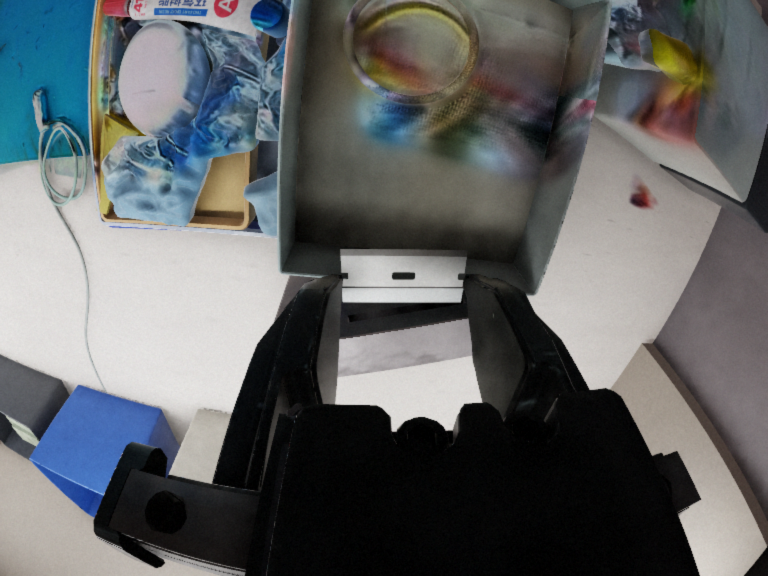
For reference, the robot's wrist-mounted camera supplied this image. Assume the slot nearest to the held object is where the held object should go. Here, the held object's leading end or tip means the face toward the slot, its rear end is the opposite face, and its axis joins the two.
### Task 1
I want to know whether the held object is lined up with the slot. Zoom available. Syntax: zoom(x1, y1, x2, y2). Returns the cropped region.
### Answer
zoom(310, 160, 520, 370)
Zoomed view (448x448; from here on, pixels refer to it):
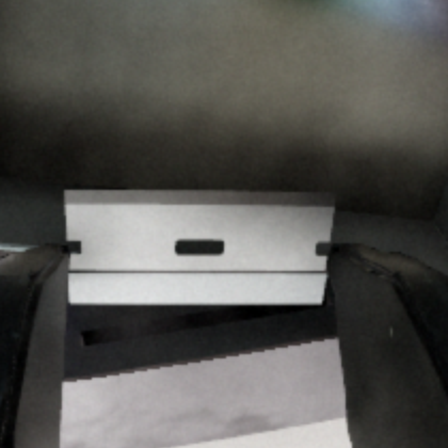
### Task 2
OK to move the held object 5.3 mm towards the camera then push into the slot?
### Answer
Not yet. That move goes the wrong way. Tilt the held object's rear end 9° left, pivoting on its leading end. Twist it 3° counterclockwise, as seen from its rear end. Move the held object 5.3 mm away from the camera. Then guide it straight in.
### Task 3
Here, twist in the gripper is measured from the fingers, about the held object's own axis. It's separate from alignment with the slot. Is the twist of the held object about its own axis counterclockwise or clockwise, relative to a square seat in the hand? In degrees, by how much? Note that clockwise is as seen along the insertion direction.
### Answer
0°
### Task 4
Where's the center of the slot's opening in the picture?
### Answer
x=205, y=319
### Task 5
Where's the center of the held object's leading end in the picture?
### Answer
x=196, y=303
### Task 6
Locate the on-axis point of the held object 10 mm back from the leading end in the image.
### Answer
x=199, y=248
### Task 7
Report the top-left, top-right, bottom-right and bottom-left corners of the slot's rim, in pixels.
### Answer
x=80, y=331, x=326, y=291, x=332, y=305, x=80, y=346
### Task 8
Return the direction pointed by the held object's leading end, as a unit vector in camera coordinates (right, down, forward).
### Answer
[-0.01, 0.84, 0.55]
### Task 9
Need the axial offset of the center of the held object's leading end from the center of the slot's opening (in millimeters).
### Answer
7.1
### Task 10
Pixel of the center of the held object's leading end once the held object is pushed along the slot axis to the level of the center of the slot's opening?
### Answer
x=202, y=339
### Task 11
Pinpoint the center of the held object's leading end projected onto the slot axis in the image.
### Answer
x=200, y=283
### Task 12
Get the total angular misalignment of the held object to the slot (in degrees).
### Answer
9
